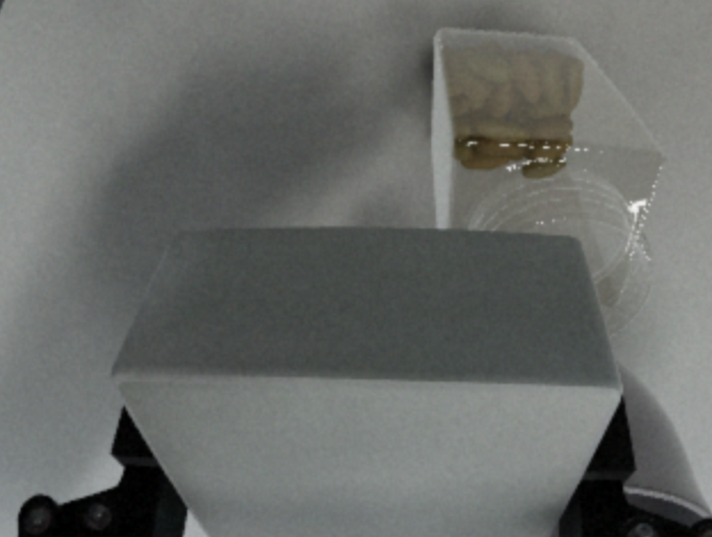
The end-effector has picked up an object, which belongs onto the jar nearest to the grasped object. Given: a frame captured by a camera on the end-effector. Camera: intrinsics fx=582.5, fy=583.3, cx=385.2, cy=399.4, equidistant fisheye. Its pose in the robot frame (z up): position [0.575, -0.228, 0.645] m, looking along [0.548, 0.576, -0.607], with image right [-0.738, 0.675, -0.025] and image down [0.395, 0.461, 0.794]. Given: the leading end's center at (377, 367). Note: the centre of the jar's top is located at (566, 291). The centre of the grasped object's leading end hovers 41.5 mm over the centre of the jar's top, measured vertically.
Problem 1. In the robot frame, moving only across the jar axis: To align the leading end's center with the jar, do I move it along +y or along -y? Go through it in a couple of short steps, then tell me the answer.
Move right ≈ 38.9 mm, along [-0.87, 0.49, 0.00]
Move farther from the camera ≈ 27.9 mm, along [0.49, 0.87, 0.00]
y: 38.9 × 0.49 + 27.9 × 0.87 = 43.3 mm
Answer: +y
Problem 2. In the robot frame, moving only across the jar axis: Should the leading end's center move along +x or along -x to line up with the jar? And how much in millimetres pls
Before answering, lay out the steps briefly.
Move right ≈ 38.9 mm, along [-0.87, 0.49, 0.00]
Move farther from the camera ≈ 27.9 mm, along [0.49, 0.87, 0.00]
x: 38.9 × -0.87 + 27.9 × 0.49 = -20.2 mm
Answer: 20.2 mm -x
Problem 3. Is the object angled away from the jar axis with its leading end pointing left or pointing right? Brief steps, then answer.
Leading end at (377, 367)
20 mm back along its center line: (369, 472)
If it were straight, that would be at (373, 471)
The difference has a component of 3.6 px left
At about 6.68 px/mm, that's 3.6 / 6.68 = 0.5 mm
Its tail end leans asin(0.5 / 20) = 1° that way, so its leading end points right
Answer: Right
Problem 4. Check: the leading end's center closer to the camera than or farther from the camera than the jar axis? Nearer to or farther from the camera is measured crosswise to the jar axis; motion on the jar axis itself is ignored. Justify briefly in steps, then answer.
Leading end at (377, 367), jar at (566, 291)
Gap along the axis ≈ 41.5 mm
Pushed straight on, it lands at (384, 221)
Its miss has a component of 94.6 px closer to the camera
Scale that way ≈ 3.39 px/mm
Offset = 94.6 / 3.39 = 27.9 mm
Answer: Closer
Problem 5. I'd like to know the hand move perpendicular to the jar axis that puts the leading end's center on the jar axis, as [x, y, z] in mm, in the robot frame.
[-20.2, 43.3, 0.0]
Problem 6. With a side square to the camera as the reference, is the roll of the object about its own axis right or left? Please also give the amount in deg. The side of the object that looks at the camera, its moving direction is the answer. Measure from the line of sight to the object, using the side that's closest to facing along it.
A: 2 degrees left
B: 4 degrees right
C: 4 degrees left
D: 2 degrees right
C
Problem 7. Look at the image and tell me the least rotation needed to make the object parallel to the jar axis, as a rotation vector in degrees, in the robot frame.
[-1, -1, 0]
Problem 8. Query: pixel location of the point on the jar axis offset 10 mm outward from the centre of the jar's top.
(574, 320)
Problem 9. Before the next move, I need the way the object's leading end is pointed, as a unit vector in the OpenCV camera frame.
[0.05, -0.80, 0.60]
